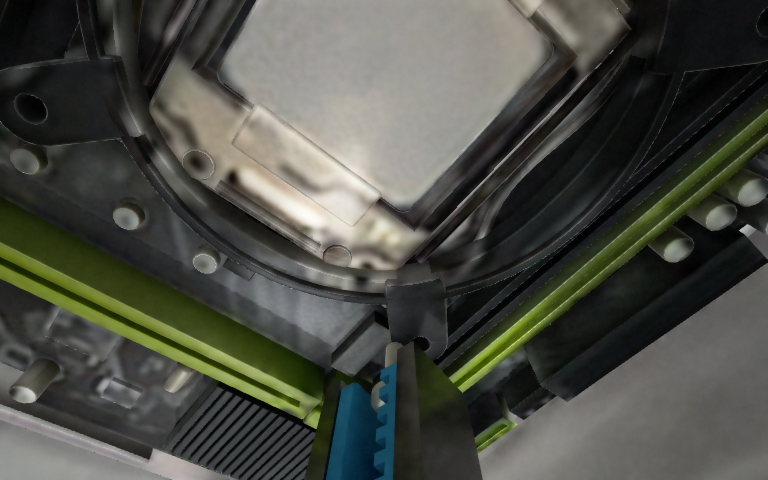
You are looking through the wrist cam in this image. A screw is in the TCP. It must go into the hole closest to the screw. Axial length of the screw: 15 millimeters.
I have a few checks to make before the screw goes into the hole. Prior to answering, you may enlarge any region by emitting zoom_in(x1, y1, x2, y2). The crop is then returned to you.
zoom_in(340, 310, 460, 430)
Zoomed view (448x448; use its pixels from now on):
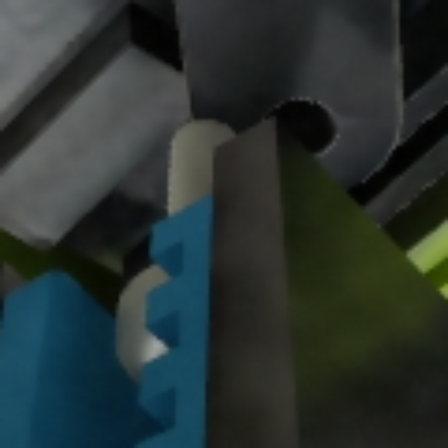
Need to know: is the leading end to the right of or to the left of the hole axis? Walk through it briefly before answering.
Leading end at (206,141), hole at (298,131)
Gap along the axis ≈ 0.5 mm
Pushed straight in, it lands at (205,135)
Its miss has a component of 92.5 px left
Scale that way ≈ 17.6 px/mm
Offset = 92.5 / 17.6 = 5.3 mm
Answer: left
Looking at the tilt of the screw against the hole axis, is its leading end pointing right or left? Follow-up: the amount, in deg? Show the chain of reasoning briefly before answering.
Leading end at (206,141)
10 mm back along its center line: (202,279)
If it were straight, that would be at (217,279)
The difference has a component of 15.5 px left
At about 19.55 px/mm, that's 15.5 / 19.55 = 0.8 mm
Its tail end leans asin(0.8 / 10) = 5° that way, so its leading end points right
Answer: right, 5°
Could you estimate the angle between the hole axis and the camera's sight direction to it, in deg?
43°
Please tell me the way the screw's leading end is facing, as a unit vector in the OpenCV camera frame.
[0.04, -0.49, 0.87]
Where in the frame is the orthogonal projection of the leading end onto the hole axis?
(299,136)
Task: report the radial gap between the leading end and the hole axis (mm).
5.3 mm
